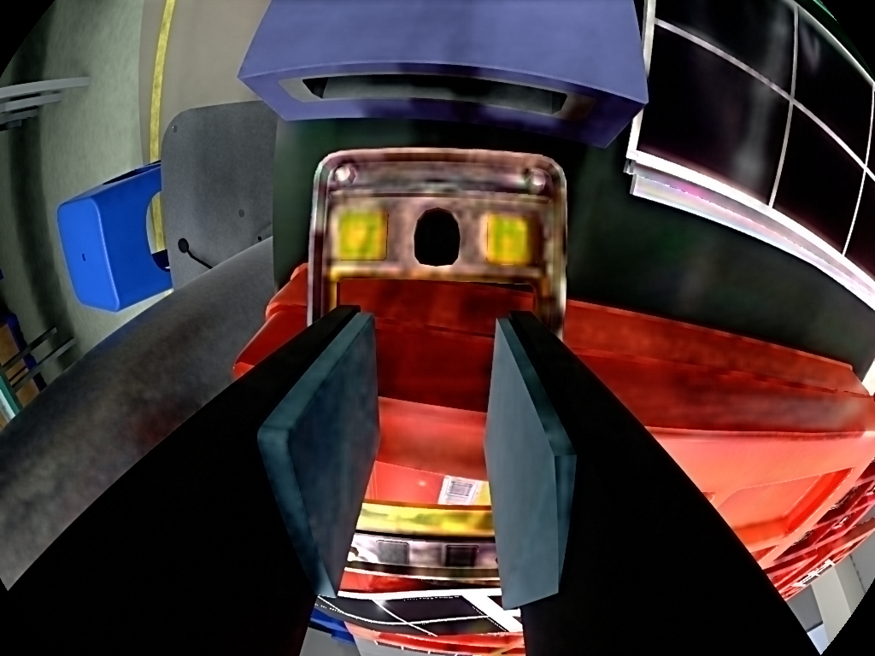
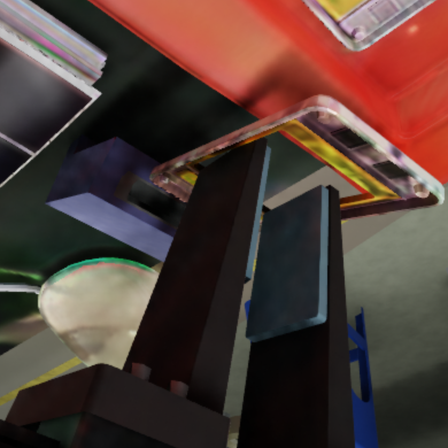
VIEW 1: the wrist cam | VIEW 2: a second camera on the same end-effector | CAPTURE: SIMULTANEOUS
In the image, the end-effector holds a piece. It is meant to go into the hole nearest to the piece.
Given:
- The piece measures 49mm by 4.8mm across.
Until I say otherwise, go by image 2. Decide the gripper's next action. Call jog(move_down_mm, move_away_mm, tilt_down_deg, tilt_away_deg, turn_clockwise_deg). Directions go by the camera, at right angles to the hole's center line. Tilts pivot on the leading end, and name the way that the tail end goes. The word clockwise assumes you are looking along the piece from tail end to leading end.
jog(4.6, 1.6, 3, 5, -3)
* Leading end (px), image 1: (440, 151)
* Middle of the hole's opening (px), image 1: (429, 87)
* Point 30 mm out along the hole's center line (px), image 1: (405, 227)
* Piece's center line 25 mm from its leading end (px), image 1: (435, 277)
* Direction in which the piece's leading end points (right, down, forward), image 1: [0.03, -0.99, -0.10]
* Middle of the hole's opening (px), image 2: (182, 217)
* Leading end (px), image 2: (197, 203)
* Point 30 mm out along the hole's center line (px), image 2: (227, 211)
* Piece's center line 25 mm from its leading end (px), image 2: (232, 193)
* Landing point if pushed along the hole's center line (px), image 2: (178, 205)
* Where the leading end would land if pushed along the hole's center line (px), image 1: (448, 96)
